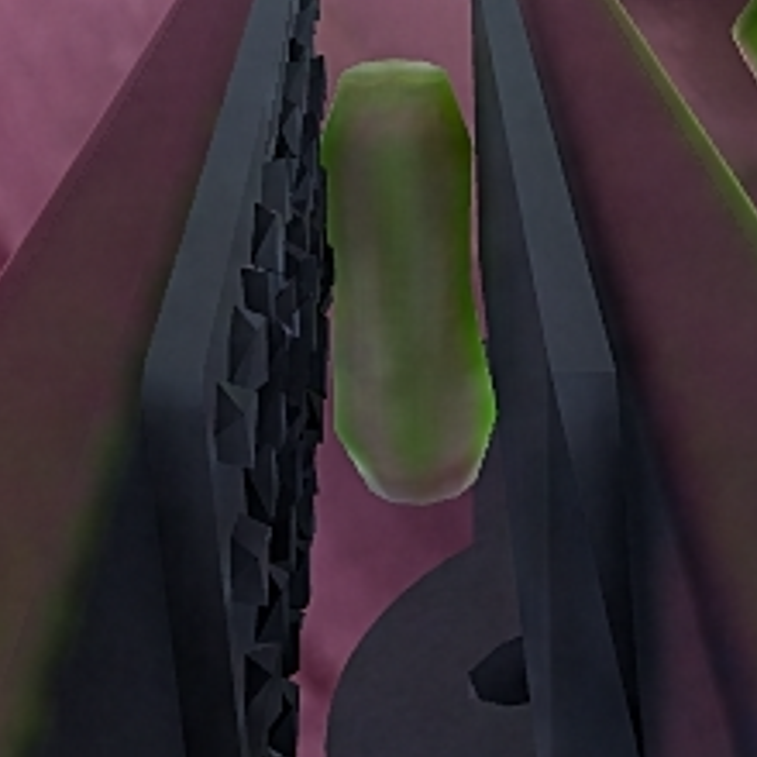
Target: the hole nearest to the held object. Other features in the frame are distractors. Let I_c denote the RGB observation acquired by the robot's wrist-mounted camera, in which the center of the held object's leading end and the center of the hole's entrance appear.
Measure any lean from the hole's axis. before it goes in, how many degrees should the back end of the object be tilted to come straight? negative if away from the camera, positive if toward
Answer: -11°

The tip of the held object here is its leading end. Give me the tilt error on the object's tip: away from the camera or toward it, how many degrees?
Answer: Away from the camera, 11°

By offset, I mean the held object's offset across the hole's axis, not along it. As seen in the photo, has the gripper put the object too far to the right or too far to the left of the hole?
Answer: It has put it too far to the left.

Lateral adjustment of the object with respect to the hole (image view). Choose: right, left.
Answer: Right

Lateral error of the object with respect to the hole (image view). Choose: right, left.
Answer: Left

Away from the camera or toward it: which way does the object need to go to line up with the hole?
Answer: toward

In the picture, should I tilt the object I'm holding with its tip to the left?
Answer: No
